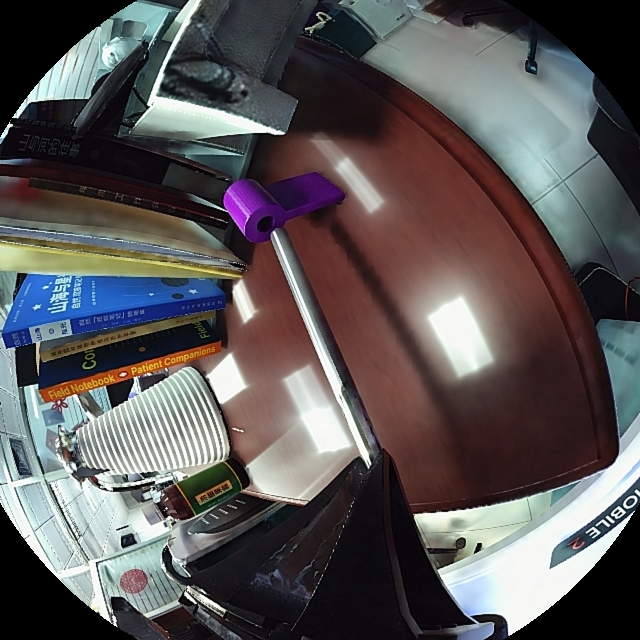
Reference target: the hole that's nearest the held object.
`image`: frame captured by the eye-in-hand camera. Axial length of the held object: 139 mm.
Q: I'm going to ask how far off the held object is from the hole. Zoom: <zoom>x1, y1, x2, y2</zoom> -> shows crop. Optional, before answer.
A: <zoom>230, 180, 330, 280</zoom>
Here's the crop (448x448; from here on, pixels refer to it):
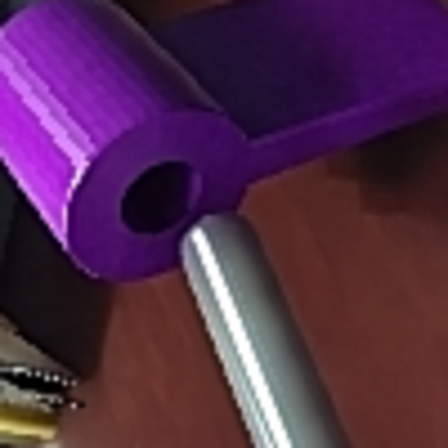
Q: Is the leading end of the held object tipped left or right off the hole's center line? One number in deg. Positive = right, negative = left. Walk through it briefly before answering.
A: Leading end at [213, 229]
20 mm back along its center line: [264, 351]
If it were straight, that would be at [296, 327]
The difference has a component of 39.4 px left
At about 8.64 px/mm, that's 39.4 / 8.64 = 4.6 mm
Its back end leans asin(4.6 / 20) = 13° that way, so its leading end points right
Final answer: 13
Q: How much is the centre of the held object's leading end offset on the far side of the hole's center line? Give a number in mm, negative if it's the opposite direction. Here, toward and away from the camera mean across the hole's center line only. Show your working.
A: Leading end at [213, 229], hole at [161, 198]
Gap along the axis ≈ 4.4 mm
Pushed straight in, it lands at [197, 210]
Its miss has a component of 32.7 px away from the camera
Scale that way ≈ 5.39 px/mm
Offset = 32.7 / 5.39 = 6.1 mm
Final answer: 6.1
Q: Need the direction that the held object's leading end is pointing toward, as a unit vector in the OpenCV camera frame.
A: [-0.38, -0.88, 0.30]
